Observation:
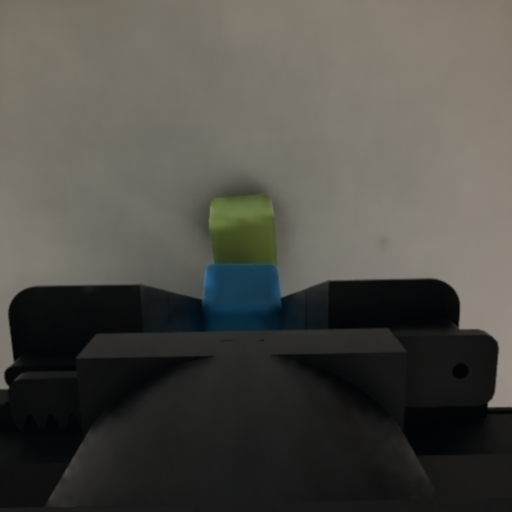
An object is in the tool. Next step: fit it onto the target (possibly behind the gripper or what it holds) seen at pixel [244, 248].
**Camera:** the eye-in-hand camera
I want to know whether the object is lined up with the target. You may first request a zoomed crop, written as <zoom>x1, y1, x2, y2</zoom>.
<zoom>100, 190, 300, 390</zoom>
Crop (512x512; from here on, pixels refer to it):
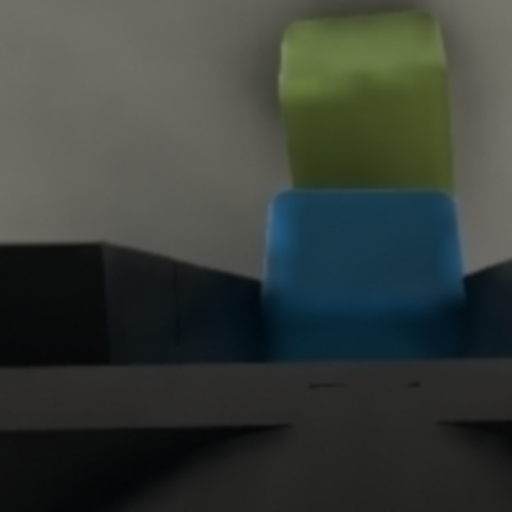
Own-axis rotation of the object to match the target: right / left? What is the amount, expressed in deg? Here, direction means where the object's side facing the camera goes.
left, 6 degrees
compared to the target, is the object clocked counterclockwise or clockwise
clockwise
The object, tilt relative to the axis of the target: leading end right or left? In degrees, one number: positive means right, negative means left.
1
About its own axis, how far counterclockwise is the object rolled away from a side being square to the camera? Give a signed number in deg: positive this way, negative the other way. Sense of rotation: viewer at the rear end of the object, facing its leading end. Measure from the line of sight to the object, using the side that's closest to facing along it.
-1
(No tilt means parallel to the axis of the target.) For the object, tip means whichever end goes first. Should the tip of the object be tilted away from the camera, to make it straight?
Yes
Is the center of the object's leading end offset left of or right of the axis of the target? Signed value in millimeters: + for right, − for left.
-2
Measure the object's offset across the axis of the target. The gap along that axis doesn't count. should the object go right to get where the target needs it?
yes
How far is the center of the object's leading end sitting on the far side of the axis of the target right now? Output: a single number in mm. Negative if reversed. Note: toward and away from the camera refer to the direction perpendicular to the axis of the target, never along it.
6
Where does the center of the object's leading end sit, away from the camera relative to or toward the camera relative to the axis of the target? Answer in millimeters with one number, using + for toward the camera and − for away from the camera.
-6
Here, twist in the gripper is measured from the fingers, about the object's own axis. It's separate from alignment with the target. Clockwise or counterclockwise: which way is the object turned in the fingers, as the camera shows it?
clockwise
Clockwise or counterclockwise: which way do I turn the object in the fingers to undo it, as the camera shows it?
counterclockwise
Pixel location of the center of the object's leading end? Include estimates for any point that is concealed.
(362, 254)
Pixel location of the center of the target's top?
(369, 150)
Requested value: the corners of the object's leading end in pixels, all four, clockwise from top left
(272, 183), (454, 184), (445, 319), (277, 319)
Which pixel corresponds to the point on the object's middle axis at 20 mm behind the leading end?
(363, 345)
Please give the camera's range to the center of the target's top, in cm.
20.2 cm
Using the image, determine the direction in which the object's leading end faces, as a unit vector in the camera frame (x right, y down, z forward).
[-0.03, -0.56, 0.83]
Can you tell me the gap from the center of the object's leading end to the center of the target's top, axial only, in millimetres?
21 mm
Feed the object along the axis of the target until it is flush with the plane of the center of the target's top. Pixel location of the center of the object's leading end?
(359, 184)
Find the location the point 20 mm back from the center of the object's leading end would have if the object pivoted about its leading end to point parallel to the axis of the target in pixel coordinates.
(365, 335)
